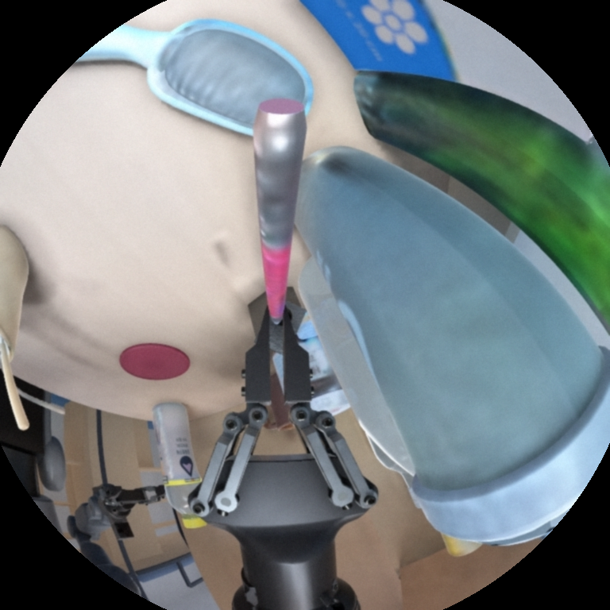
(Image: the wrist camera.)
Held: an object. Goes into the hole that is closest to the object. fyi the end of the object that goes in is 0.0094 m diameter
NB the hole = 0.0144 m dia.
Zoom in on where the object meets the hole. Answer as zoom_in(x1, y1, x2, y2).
zoom_in(220, 260, 320, 360)
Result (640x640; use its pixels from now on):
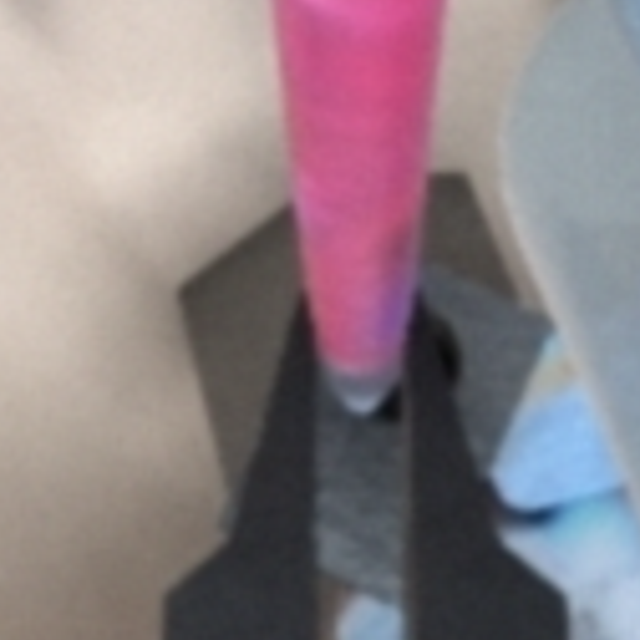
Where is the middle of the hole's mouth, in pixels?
[402, 361]
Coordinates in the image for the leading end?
[362, 394]
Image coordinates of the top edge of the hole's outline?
[402, 301]
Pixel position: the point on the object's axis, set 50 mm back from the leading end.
[360, 259]
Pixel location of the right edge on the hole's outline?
[462, 362]
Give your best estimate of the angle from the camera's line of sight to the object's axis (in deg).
13 degrees
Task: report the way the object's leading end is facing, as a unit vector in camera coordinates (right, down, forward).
[-0.11, 0.30, 0.95]
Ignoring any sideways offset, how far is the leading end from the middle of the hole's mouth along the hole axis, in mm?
Can't tell exactly when looking along the axis: about 0 to 7 mm. A side view would help.
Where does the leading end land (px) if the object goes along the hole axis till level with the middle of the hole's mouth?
[362, 395]
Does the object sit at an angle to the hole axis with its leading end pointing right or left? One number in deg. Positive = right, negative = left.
-1
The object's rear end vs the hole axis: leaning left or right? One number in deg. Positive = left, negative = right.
-1
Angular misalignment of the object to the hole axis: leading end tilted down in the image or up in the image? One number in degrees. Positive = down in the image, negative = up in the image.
+9
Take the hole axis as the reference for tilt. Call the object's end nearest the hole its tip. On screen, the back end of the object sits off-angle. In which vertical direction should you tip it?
Down
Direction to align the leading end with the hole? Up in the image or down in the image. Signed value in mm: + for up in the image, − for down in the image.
+4.2
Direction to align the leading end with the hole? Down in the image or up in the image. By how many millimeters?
Up, 4.2 mm
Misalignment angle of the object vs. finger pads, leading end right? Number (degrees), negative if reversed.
+2
